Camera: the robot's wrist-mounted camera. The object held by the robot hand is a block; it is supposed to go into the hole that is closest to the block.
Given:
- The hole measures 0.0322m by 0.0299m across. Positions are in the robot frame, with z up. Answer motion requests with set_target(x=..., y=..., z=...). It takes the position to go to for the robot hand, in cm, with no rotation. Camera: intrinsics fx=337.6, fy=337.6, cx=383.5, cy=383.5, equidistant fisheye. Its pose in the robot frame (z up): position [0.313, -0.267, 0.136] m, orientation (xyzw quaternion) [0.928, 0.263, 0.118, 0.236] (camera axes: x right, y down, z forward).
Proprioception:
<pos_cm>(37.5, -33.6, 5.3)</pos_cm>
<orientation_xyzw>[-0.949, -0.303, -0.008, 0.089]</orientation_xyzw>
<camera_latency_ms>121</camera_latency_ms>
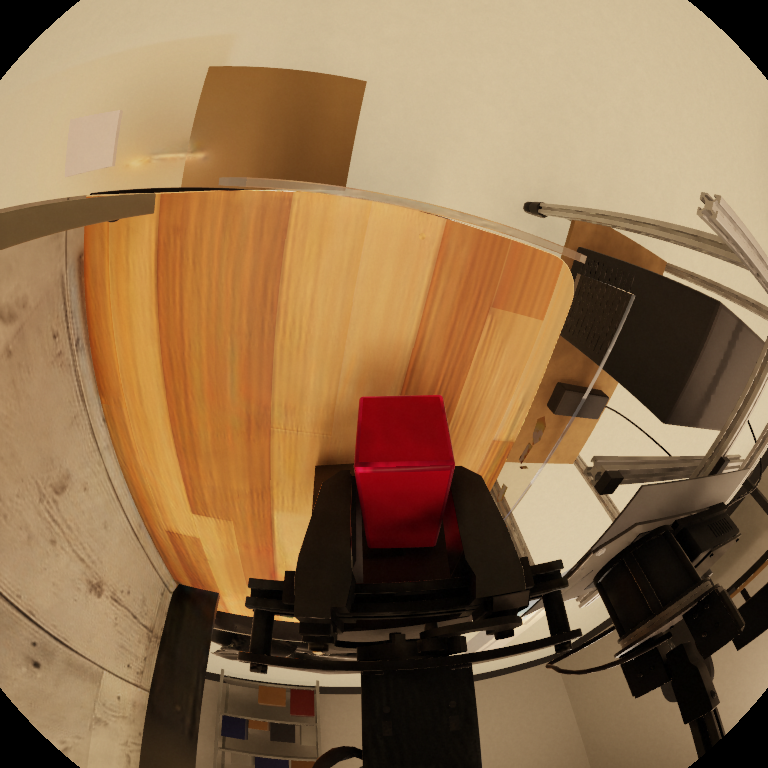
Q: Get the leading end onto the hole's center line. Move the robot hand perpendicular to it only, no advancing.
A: set_target(x=36.3, y=-34.4, z=5.4)
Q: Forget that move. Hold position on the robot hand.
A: set_target(x=37.5, y=-33.6, z=5.3)
